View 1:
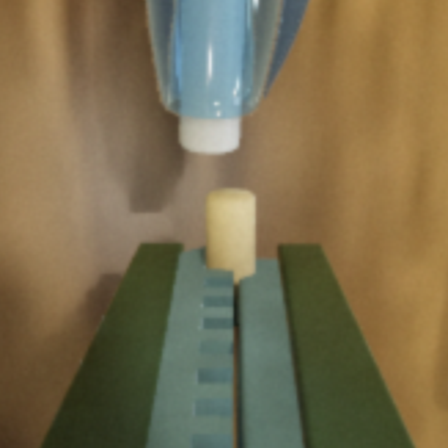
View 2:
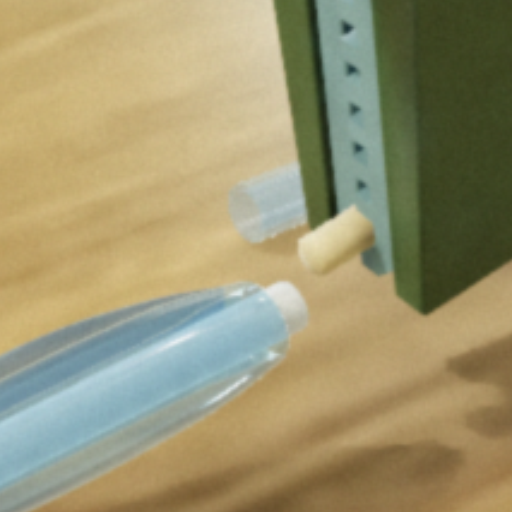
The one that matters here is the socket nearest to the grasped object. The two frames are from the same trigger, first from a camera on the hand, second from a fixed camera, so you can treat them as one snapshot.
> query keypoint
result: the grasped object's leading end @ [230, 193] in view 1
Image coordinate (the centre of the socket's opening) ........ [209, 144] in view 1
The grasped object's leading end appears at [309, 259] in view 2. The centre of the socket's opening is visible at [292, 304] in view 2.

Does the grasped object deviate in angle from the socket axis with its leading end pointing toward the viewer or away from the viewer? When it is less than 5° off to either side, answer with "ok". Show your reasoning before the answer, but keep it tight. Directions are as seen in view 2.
Leading end at [309, 259]
10 mm back along its center line: [407, 197]
If it were straight, that would be at [409, 208]
The difference has a component of 4.0 px toward the viewer
At about 6.56 px/mm, that's 4.0 / 6.56 = 0.6 mm
Its rear end leans asin(0.6 / 10) = 3° that way, so its leading end points away from the viewer
=> ok
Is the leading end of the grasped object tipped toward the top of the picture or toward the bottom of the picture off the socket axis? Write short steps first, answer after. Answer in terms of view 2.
Leading end at [309, 259]
10 mm back along its center line: [407, 197]
If it were straight, that would be at [409, 208]
The difference has a component of 10.8 px toward the top of the picture
At about 12.3 px/mm, that's 10.8 / 12.3 = 0.9 mm
Its rear end leans asin(0.9 / 10) = 5° that way, so its leading end points toward the bottom of the picture
=> down
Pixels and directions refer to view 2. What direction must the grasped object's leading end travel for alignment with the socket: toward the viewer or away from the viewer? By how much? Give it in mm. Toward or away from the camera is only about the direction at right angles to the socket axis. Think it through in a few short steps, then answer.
View 2: leading end at [309, 259], socket at [292, 304]
View 1: leading end at [230, 193], socket at [209, 144]
Let g be the gap along the axis, d the offset away from view 2's camera, and s the offset downward in view 2
s ≈ -2.7 mm
In view 2 it looks 2.9 mm out along the axis: 0.89 g - 0.46 d = 2.9
In view 1 it looks 1.6 mm across the axis (right is positive): 0.68 d - 0.73 s = 1.6
Solving: g = 3.0 mm, d = -0.5 mm
=> 0.5 mm away
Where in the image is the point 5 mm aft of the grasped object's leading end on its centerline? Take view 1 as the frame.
[230, 261]
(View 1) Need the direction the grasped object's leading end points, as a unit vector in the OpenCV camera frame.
[0.01, -0.94, -0.34]
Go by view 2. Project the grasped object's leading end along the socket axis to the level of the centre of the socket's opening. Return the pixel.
[280, 273]
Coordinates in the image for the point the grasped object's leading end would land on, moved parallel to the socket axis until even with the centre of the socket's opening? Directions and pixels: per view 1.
[231, 154]
